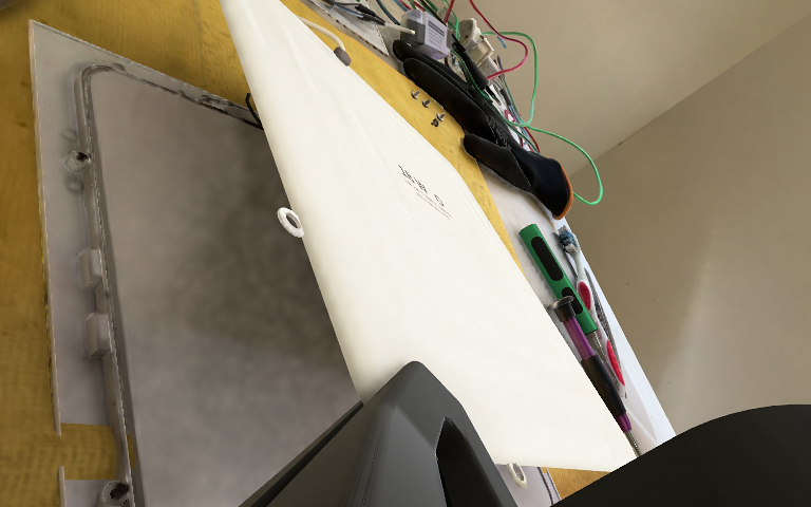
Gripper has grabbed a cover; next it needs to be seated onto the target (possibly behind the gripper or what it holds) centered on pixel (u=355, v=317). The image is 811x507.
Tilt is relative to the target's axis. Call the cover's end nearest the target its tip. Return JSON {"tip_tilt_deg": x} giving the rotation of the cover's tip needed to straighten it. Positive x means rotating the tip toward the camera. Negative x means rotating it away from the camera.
{"tip_tilt_deg": -12.0}

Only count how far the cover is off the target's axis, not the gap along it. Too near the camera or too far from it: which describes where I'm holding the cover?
Too far from it.

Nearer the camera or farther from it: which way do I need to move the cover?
Nearer the camera.

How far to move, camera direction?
15.2 mm toward the camera.

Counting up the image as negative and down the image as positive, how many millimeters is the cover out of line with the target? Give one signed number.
-10.2 mm

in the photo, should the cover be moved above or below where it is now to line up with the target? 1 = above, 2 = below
2

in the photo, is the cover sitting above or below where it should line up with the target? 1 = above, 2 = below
1
